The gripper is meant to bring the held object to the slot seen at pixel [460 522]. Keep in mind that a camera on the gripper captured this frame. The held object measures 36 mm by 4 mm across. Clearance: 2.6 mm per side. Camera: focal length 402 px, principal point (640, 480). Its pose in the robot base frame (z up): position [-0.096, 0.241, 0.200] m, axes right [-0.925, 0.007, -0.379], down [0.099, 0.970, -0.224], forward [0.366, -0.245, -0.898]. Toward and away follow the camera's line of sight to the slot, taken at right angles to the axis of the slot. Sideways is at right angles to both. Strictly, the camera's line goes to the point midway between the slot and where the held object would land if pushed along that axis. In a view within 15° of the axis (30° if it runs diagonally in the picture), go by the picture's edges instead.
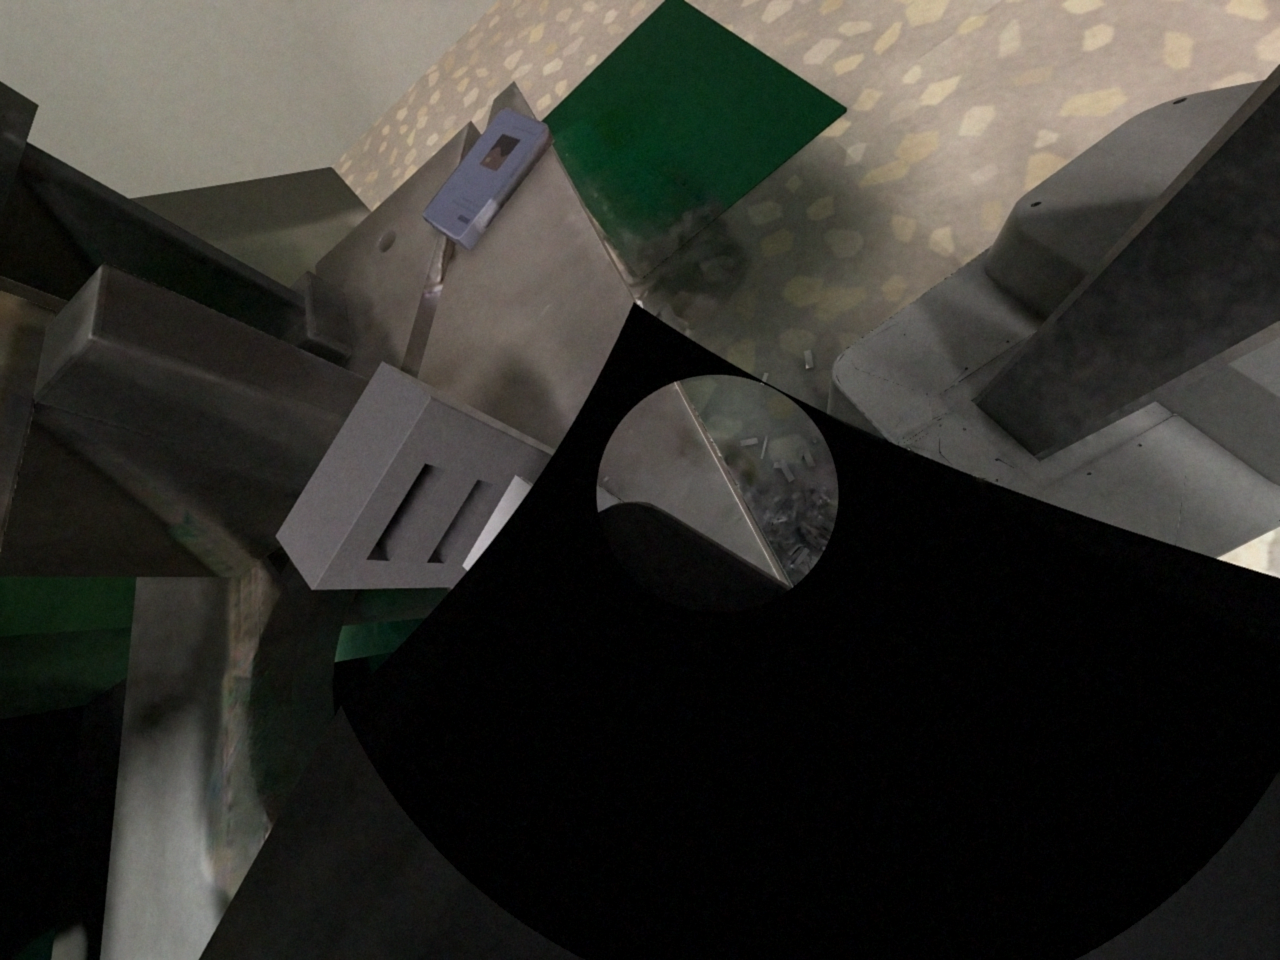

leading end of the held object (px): (493, 521)
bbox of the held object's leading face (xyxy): [462, 474, 523, 565]
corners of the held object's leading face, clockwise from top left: (515, 474), (523, 477), (471, 565), (462, 565)
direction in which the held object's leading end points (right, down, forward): [-0.77, -0.49, 0.42]
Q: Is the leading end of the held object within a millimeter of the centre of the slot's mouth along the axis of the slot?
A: no
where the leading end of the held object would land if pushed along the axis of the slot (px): (439, 474)
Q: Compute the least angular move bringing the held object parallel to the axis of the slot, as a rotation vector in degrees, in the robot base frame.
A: [1, 1, 0]
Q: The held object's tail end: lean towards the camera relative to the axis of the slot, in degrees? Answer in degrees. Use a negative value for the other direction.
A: -1
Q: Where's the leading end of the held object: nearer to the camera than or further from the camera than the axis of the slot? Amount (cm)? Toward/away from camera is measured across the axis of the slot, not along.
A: nearer, 2.78 cm
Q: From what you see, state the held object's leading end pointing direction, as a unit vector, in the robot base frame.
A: [0.81, -0.58, 0.02]
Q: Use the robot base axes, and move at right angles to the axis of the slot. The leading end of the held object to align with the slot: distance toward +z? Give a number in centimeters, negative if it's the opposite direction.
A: -2.26
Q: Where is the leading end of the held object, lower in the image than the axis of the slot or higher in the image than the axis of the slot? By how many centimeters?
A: higher, 0.81 cm
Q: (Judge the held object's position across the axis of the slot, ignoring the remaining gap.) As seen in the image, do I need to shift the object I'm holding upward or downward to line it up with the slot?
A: downward
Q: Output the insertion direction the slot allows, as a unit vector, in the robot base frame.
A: [0.82, -0.57, 0.00]
